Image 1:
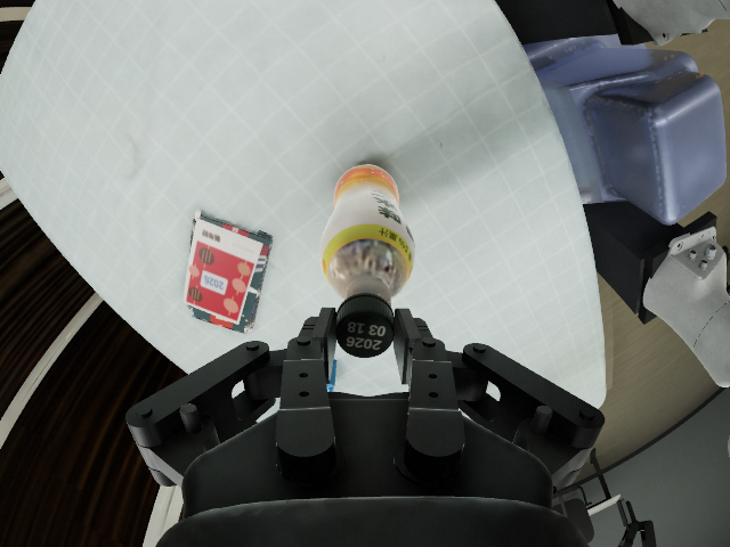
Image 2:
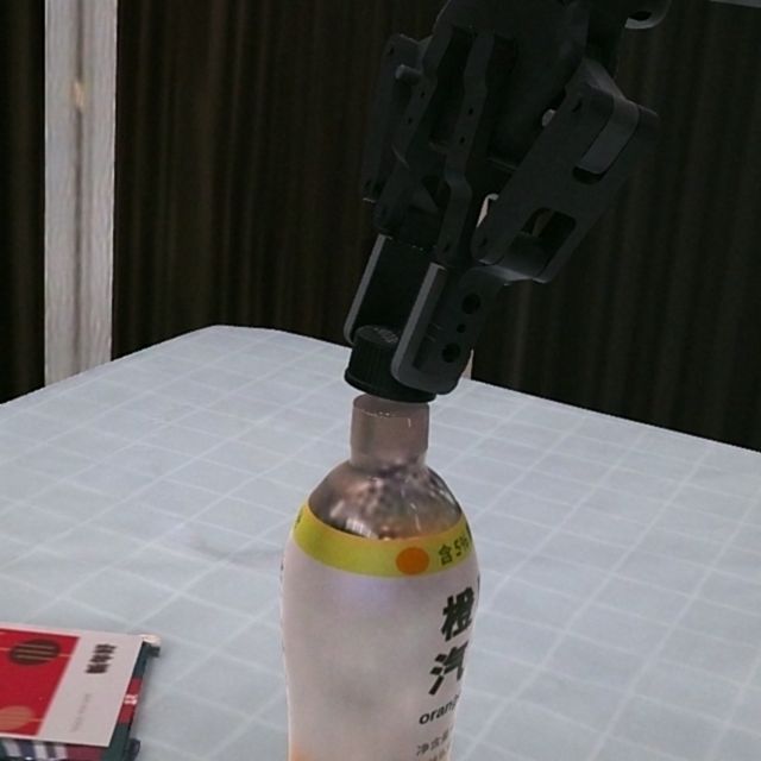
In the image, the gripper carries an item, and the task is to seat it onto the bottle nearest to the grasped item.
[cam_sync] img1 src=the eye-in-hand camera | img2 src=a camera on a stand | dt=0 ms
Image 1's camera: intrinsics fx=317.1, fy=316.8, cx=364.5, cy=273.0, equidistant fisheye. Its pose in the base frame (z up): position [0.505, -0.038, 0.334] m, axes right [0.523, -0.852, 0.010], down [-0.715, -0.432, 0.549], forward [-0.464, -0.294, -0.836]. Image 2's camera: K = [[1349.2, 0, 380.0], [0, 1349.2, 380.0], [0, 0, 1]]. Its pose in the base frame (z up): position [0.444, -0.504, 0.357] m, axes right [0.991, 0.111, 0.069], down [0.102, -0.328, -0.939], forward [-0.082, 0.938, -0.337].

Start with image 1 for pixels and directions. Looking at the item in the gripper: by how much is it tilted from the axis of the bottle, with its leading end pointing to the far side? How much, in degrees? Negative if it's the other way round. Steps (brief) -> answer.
Leading end at (365, 318)
10 mm back along its center line: (365, 328)
If it were straight, that would be at (365, 331)
The difference has a component of 2.3 px to the near side
At about 1.44 px/mm, that's 2.3 / 1.44 = 1.6 mm
Its rear end leans asin(1.6 / 10) = 9° that way, so its leading end points to the far side
Final answer: 9
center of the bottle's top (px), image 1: (368, 311)
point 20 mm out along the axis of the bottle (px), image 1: (369, 337)
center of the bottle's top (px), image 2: (391, 404)
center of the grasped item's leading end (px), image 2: (389, 387)
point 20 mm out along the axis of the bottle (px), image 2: (395, 346)
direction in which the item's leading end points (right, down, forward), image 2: [-0.21, 0.94, 0.26]
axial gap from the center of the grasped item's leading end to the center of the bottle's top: 5.3 mm
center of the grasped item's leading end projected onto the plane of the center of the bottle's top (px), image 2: (388, 402)
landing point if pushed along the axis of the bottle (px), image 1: (364, 311)
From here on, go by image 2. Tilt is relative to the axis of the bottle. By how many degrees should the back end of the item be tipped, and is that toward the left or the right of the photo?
8°, toward the left.
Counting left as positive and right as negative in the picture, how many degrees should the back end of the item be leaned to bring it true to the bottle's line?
8°
